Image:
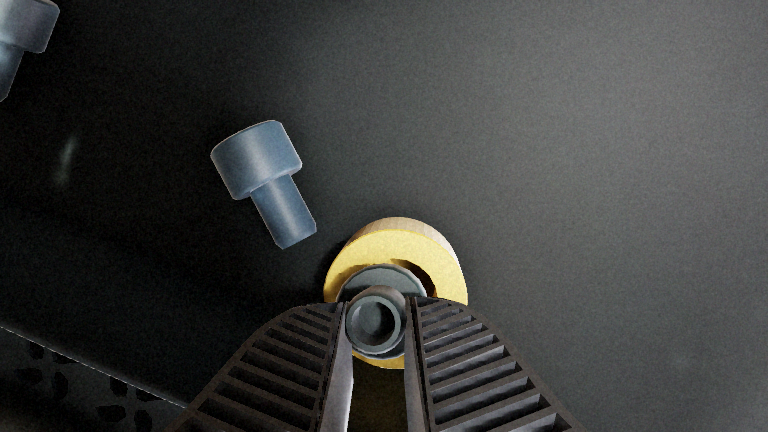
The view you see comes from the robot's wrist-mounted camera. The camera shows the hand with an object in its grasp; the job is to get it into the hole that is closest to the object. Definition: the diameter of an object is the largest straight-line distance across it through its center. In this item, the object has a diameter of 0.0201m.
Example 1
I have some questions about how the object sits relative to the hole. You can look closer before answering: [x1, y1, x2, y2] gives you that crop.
[330, 210, 540, 420]
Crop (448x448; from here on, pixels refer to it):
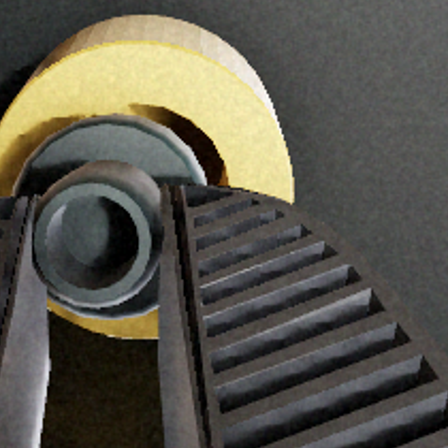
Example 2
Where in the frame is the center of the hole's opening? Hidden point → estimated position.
(137, 193)
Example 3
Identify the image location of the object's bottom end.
(118, 204)
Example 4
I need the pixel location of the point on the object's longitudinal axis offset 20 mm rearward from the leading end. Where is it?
(103, 226)
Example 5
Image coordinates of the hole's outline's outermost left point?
(46, 176)
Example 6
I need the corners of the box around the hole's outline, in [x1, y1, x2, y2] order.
[46, 104, 229, 281]
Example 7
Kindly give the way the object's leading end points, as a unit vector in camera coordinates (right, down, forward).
[0.07, 0.06, 1.00]
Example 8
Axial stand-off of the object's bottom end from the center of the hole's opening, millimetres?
3.6 mm
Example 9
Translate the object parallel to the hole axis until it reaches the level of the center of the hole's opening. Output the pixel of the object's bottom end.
(120, 195)
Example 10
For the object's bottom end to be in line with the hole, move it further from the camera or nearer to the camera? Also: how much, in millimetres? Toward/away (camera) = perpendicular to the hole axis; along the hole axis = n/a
0.5 mm nearer
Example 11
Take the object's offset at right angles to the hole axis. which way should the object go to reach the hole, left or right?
right
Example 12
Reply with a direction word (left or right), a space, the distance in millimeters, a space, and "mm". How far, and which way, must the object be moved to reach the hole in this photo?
right 1.9 mm
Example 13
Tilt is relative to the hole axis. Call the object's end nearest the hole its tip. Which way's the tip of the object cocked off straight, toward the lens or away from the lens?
Away
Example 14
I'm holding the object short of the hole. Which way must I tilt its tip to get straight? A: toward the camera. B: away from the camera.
A
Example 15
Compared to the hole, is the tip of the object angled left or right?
Right.
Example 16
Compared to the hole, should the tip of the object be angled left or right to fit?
Left.
